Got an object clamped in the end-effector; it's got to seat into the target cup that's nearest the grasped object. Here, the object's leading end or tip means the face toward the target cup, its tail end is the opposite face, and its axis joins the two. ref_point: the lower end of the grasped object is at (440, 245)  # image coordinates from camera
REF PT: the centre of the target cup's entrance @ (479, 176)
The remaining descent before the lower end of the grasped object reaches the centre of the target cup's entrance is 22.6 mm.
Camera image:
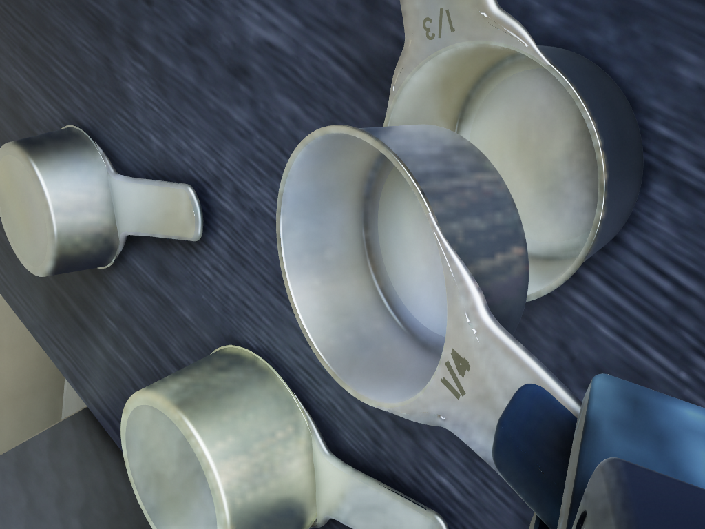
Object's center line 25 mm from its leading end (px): (351, 271)
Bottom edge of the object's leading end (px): (474, 361)
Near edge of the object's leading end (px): (525, 218)
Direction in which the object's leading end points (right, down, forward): [0.80, -0.23, 0.55]
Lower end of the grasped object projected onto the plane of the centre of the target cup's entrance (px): (497, 223)
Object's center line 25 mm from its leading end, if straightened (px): (364, 274)
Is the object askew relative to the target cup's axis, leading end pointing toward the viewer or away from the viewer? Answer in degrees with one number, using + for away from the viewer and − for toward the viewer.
-9
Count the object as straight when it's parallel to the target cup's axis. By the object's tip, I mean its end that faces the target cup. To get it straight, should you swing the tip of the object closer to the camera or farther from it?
farther
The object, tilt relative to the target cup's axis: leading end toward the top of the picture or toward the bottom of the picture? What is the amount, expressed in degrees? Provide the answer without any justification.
Down, 3 degrees
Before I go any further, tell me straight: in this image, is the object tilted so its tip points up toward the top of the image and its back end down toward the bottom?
No
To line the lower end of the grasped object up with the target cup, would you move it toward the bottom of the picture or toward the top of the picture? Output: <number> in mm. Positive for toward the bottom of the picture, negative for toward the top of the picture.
-12.3
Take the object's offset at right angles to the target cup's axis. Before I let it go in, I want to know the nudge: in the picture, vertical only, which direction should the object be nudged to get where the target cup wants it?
Up
